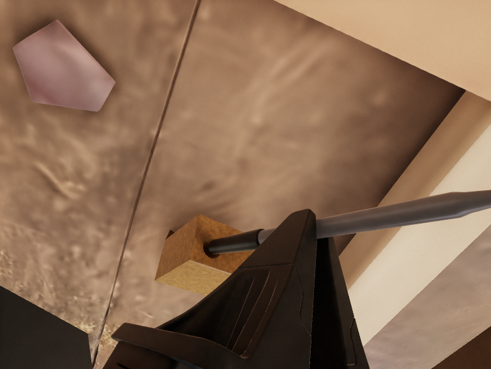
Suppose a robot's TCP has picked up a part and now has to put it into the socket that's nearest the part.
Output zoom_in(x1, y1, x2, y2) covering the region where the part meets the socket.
zoom_in(180, 210, 280, 310)
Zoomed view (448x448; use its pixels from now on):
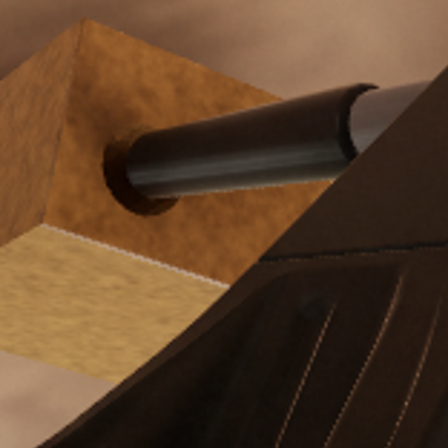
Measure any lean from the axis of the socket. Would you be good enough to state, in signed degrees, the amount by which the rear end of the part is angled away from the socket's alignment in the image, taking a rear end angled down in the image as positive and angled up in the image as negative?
+11°
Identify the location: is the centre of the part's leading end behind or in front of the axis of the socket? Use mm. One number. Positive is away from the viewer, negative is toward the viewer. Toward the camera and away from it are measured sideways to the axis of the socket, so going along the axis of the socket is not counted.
0
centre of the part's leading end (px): [147, 166]
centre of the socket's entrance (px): [144, 169]
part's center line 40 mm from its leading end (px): [354, 130]
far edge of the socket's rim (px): [177, 150]
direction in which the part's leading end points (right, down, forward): [-0.63, 0.24, 0.74]
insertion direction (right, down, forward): [-0.57, 0.43, 0.70]
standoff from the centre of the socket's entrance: 2 mm
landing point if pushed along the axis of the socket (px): [141, 170]
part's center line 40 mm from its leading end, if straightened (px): [332, 59]
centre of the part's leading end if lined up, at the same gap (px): [150, 166]
